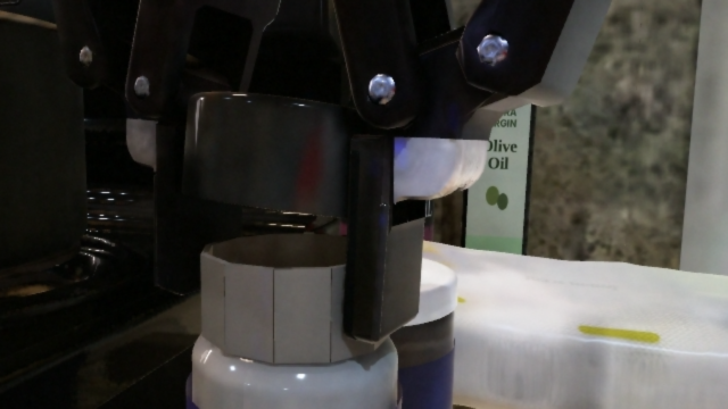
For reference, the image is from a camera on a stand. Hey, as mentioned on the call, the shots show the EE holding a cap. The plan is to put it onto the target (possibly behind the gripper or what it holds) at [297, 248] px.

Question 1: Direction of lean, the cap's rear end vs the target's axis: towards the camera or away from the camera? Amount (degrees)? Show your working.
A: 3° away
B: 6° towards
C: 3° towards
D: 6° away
If it were straight, the cap would be seen about 82° from end-on
It's seen about 88° from end-on
Its rear end leans 88 - 82 = 6° away from the camera, so its bottom points towards the camera
Final answer: D

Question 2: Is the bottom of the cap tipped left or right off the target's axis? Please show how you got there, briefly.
Bottom at [290, 209]
20 mm back along its center line: [299, 115]
If it were straight, that would be at [290, 114]
The difference has a component of 8.7 px right
At about 4.81 px/mm, that's 8.7 / 4.81 = 1.8 mm
Its rear end leans asin(1.8 / 20) = 5° that way, so its bottom points left
Final answer: left

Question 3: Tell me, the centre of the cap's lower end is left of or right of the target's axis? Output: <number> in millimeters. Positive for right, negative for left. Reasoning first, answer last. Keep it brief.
Bottom at [290, 209], target at [297, 248]
Gap along the axis ≈ 7.7 mm
Pushed straight on, it lands at [290, 245]
Its miss has a component of 7.5 px left
Scale that way ≈ 4.77 px/mm
Offset = 7.5 / 4.77 = 1.6 mm
Final answer: -1.6

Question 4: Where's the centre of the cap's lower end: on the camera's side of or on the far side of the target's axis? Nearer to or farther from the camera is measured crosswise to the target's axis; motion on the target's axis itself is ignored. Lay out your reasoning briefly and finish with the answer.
Bottom at [290, 209], target at [297, 248]
Gap along the axis ≈ 7.7 mm
Pushed straight on, it lands at [290, 245]
Its miss has a component of 2.6 px away from the camera
Scale that way ≈ 0.92 px/mm
Offset = 2.6 / 0.92 = 2.8 mm
Final answer: far side
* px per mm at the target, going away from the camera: 0.9
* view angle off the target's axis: 79°
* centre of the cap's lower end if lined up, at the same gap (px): [298, 211]
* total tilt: 7°
